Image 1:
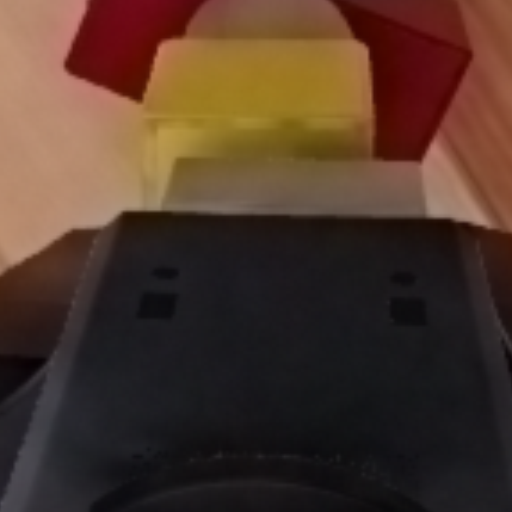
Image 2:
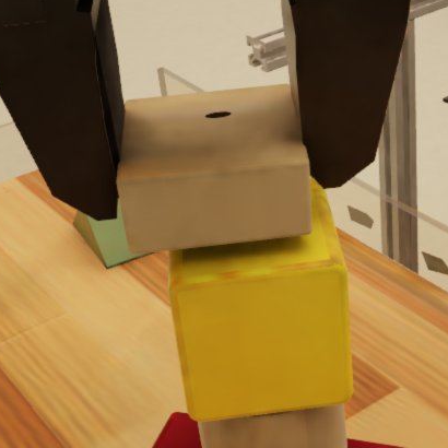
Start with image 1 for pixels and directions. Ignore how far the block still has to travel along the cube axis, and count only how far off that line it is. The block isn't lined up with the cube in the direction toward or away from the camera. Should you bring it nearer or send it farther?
Nearer

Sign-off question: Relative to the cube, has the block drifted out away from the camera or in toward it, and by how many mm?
Out away from the camera, 3 mm

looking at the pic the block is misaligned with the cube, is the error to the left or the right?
to the right

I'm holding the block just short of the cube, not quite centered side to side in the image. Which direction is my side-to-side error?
Rightward.
